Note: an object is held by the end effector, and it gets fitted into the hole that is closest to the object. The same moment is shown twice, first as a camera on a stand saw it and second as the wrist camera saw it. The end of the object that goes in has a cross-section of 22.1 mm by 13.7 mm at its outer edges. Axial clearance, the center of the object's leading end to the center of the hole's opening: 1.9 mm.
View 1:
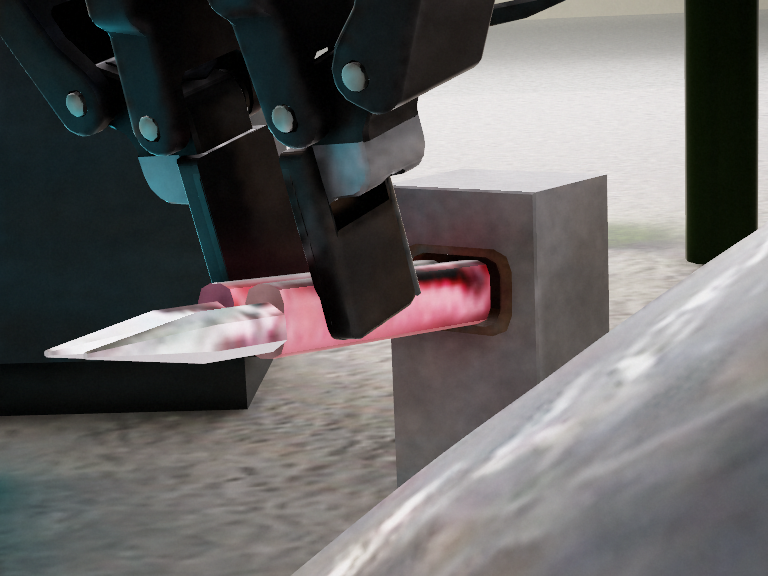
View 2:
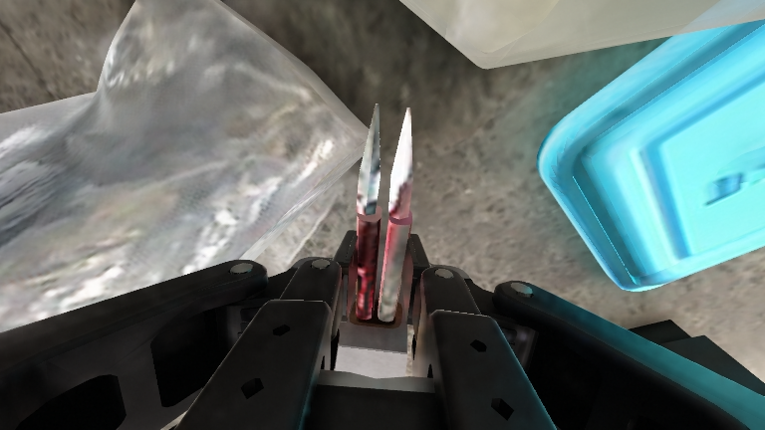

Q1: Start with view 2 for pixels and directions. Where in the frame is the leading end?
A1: (376, 309)

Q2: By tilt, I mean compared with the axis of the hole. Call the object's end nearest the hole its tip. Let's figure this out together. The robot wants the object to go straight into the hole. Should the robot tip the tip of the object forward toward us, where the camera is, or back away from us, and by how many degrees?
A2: Forward toward us, 5 degrees.

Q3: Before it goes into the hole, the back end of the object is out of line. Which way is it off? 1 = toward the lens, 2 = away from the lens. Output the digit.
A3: 1

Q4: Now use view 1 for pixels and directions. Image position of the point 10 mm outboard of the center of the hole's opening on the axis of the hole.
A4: (428, 297)

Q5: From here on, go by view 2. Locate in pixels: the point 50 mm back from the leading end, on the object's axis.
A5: (383, 239)

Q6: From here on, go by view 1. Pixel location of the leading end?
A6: (450, 291)

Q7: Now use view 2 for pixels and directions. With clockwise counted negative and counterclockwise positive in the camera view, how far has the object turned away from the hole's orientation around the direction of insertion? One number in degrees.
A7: +4°

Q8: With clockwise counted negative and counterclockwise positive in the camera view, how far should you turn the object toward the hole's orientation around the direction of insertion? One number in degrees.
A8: -4°

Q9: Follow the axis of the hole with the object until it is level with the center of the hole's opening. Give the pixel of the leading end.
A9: (376, 312)

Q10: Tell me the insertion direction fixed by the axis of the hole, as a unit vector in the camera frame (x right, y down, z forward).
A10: [-0.02, 0.89, 0.45]

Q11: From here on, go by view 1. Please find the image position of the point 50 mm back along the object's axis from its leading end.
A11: (290, 314)

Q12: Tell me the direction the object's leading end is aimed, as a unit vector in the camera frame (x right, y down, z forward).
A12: [0.64, -0.09, 0.76]

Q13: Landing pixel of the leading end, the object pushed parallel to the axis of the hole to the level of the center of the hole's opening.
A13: (455, 289)

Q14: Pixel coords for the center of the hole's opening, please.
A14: (454, 289)

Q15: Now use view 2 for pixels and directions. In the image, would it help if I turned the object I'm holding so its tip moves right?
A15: Yes

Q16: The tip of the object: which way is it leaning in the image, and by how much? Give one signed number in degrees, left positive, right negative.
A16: 3°

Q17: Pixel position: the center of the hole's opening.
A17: (376, 312)

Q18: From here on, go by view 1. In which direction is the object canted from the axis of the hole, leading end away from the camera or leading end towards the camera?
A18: Towards

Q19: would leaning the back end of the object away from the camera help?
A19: no
